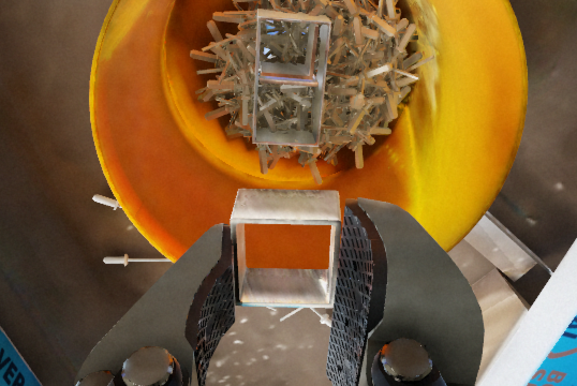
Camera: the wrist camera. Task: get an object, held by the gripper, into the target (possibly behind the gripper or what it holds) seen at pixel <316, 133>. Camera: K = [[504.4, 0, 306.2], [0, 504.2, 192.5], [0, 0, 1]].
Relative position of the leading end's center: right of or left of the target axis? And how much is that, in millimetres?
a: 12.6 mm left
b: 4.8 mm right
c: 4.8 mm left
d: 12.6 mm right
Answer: a
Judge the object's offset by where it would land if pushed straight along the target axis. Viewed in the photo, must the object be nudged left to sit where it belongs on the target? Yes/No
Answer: No
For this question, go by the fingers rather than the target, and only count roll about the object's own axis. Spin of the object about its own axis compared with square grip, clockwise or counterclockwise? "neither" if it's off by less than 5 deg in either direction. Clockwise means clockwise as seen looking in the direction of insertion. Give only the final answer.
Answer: neither
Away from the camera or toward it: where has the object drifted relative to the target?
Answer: Away from it
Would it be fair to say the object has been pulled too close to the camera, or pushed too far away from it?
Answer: pushed
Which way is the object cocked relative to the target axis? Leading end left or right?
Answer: Right
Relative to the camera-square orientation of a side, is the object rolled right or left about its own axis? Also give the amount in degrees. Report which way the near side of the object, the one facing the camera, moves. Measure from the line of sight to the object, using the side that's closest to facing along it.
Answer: Left, 3 deg
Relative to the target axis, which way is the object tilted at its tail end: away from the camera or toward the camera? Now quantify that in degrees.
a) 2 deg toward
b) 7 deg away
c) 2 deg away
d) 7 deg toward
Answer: c
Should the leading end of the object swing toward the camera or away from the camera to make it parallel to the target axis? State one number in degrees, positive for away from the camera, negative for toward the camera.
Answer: 2
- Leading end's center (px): [287, 233]
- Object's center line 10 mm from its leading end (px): [285, 256]
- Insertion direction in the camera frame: [-0.09, -0.45, 0.89]
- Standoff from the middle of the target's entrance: 16.6 mm
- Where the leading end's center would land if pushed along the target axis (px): [284, 203]
